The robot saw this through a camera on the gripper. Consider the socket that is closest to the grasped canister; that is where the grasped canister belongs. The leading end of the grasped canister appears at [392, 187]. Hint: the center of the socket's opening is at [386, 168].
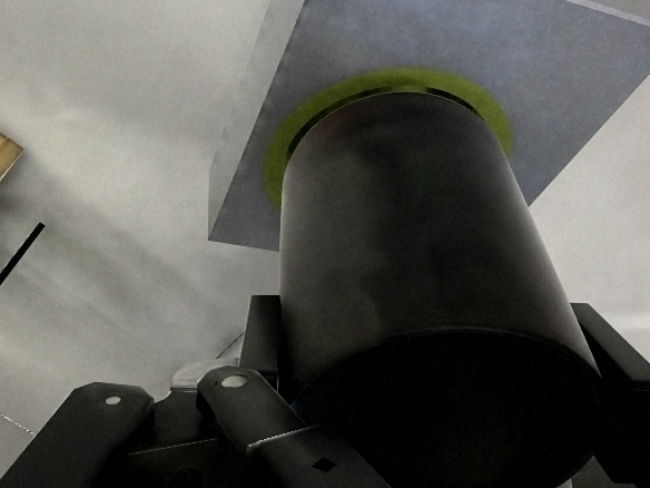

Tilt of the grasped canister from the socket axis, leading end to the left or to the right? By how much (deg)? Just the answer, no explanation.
1° right

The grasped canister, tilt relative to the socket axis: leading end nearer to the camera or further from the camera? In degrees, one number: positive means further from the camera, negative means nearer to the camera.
12

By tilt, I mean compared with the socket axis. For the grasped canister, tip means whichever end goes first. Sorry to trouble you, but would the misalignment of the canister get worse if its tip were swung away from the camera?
Yes

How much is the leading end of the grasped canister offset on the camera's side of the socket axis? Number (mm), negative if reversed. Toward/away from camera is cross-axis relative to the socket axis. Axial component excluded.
8

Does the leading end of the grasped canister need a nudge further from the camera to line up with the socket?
yes

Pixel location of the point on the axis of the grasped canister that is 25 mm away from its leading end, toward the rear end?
[402, 244]

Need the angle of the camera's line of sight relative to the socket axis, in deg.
48

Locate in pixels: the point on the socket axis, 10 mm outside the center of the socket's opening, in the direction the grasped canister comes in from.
[391, 192]

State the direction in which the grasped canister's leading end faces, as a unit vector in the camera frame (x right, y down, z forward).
[0.00, -0.63, 0.78]

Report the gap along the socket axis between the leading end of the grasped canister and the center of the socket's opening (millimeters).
15

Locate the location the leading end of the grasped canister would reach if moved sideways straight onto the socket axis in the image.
[394, 205]

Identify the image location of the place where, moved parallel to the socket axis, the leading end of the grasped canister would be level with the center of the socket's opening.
[384, 149]
